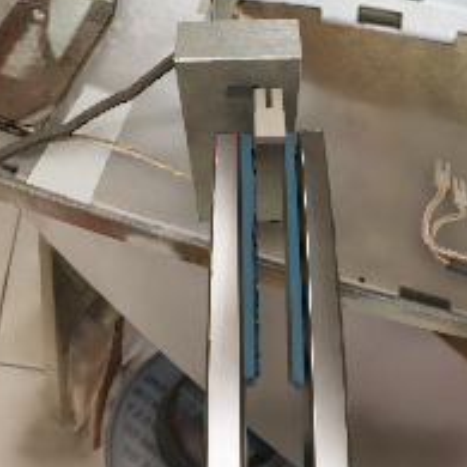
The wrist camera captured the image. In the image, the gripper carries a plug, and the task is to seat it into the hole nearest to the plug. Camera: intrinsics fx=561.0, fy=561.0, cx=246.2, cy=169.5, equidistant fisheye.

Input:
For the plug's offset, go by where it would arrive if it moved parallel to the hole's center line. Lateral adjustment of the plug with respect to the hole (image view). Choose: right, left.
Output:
Left
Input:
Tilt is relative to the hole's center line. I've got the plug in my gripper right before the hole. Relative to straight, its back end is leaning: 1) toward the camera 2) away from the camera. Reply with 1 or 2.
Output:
2
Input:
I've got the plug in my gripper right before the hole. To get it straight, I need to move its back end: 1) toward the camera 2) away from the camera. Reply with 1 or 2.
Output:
1
